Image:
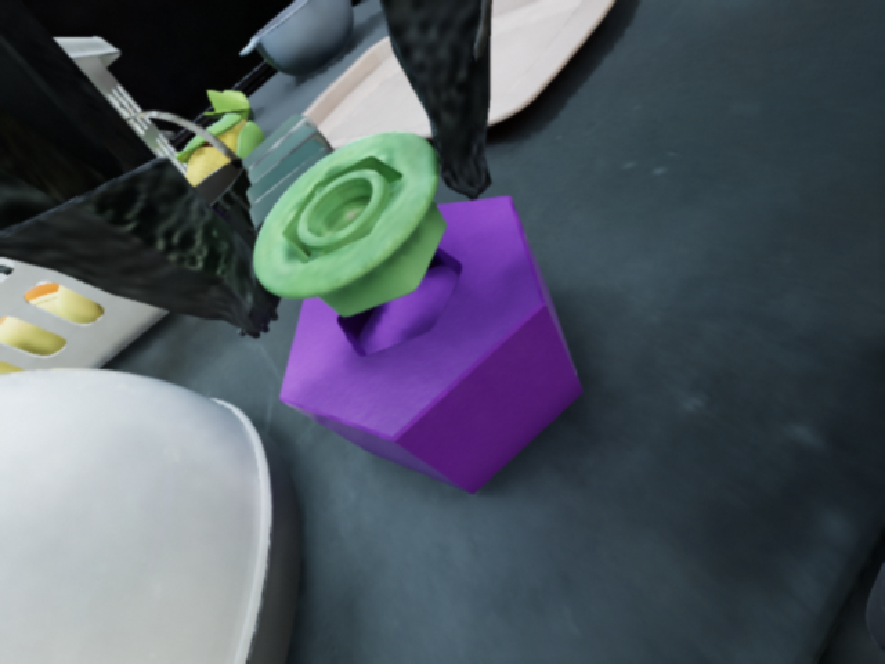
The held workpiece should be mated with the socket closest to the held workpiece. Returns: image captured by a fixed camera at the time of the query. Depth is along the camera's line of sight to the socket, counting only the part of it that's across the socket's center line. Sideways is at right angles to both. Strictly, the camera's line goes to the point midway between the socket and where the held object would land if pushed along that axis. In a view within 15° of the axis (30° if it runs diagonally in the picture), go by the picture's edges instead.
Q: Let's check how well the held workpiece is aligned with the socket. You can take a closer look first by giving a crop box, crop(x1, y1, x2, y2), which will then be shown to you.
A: crop(280, 150, 560, 430)
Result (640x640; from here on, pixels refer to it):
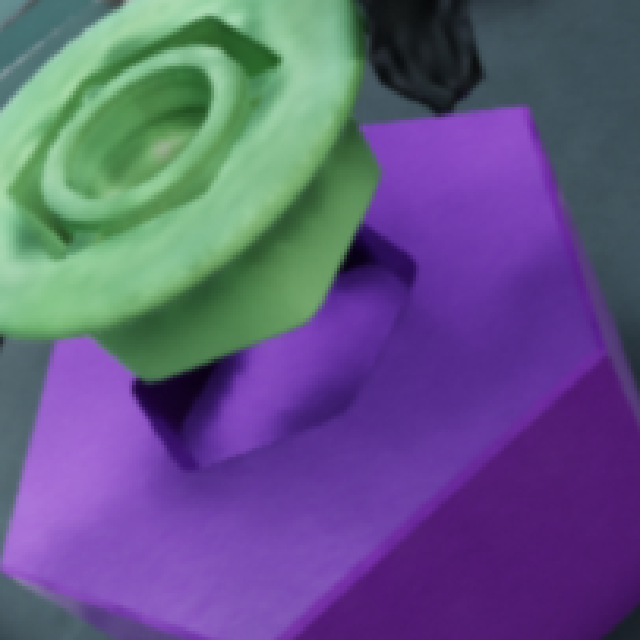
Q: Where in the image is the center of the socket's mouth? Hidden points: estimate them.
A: (266, 329)
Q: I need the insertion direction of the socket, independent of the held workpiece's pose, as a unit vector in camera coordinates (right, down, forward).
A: [0.45, 0.56, 0.70]
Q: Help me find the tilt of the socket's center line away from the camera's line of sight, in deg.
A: 54°
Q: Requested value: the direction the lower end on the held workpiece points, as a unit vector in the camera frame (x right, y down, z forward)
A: [0.41, 0.49, 0.77]
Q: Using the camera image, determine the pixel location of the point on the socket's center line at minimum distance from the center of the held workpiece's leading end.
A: (199, 251)
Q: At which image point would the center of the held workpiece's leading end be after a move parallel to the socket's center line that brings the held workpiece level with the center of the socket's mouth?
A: (295, 324)
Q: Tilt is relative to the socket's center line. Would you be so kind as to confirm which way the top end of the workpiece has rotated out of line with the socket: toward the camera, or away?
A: Toward
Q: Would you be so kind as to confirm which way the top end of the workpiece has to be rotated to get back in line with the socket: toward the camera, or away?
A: Away
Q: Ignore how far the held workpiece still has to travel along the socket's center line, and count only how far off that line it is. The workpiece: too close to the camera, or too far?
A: Too close
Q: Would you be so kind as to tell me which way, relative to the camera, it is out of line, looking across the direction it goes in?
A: Toward the camera
